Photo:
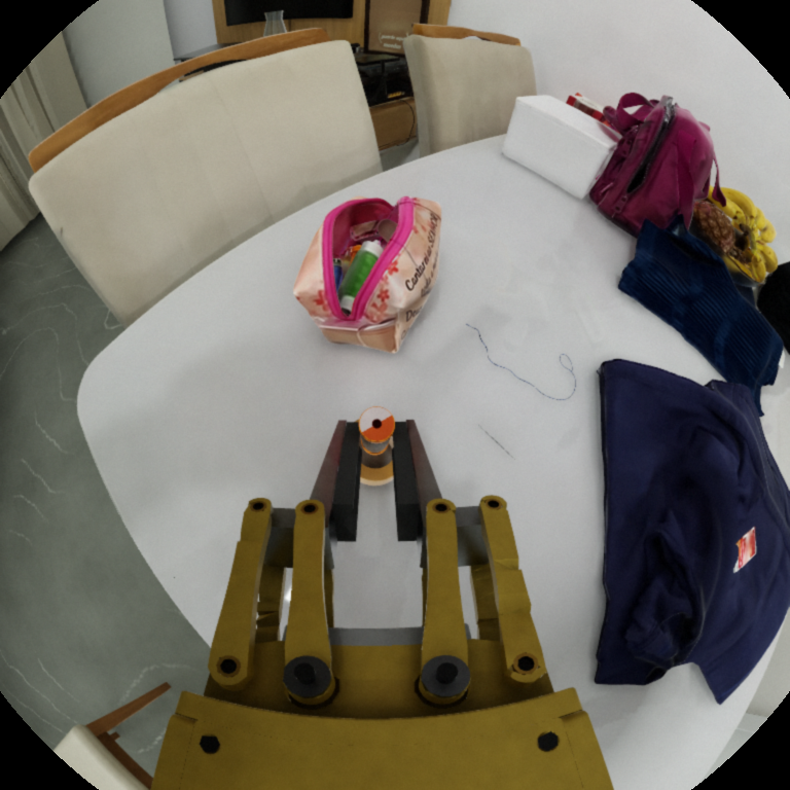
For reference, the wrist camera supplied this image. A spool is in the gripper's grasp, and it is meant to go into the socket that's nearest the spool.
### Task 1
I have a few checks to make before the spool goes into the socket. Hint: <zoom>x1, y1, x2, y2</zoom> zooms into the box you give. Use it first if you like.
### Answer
<zoom>310, 380, 430, 500</zoom>
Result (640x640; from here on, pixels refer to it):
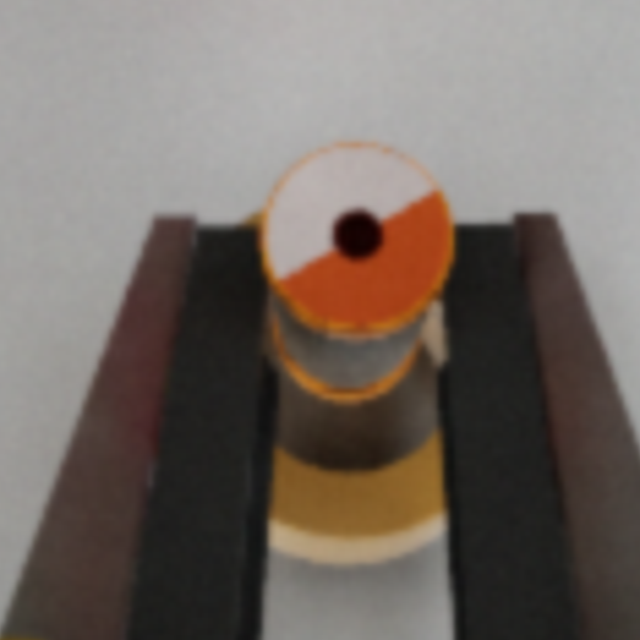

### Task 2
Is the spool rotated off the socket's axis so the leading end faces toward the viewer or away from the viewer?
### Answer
away

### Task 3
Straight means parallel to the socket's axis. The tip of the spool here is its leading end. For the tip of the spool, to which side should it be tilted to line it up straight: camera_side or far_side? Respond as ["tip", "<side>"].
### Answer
["tip", "camera_side"]

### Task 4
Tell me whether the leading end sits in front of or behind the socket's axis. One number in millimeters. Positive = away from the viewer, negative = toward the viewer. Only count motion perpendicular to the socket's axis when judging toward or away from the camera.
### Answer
2.7

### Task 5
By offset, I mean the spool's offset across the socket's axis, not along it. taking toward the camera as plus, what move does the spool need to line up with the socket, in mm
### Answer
+2.7 mm
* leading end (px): x=347, y=329
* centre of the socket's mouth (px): x=345, y=360
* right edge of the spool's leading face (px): x=419, y=337
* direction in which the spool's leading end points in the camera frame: [-0.07, 0.28, 0.96]
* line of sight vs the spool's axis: 8 deg
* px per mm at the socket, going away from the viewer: 7.8

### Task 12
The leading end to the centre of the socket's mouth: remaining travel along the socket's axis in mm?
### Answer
Hard to tell when looking along the axis: about 0 to 15 mm. A look from the side would settle it.
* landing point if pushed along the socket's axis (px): x=346, y=339
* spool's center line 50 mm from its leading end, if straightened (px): x=363, y=188
